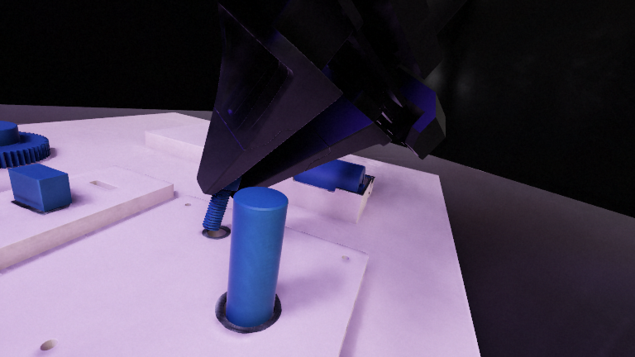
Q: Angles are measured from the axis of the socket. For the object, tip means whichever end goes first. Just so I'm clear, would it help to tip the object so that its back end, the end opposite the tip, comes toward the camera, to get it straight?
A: Yes

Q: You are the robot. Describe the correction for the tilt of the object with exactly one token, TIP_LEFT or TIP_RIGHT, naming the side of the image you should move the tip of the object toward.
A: TIP_RIGHT

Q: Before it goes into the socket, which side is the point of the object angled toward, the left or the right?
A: It's angled toward the left.

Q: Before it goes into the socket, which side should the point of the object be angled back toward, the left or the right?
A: It should be angled back toward the right.

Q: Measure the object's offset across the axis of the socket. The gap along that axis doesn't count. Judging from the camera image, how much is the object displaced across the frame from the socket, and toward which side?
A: 3 mm toward the left

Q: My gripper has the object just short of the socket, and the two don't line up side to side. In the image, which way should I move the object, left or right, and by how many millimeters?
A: Right, 3 mm
